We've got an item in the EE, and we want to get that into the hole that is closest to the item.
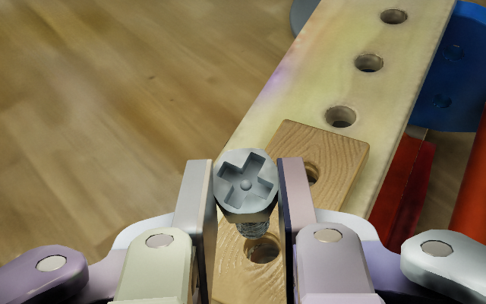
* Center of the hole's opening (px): (261, 246)
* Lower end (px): (253, 228)
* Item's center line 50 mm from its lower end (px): (245, 181)
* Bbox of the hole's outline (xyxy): [243, 231, 280, 263]
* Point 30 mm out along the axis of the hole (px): (254, 199)
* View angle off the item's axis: 14°
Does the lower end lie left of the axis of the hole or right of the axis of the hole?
Left
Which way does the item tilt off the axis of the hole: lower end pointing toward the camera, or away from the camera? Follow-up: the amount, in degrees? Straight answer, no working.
Away, 18°
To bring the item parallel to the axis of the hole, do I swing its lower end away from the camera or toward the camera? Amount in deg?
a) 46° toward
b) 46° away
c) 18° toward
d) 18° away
c
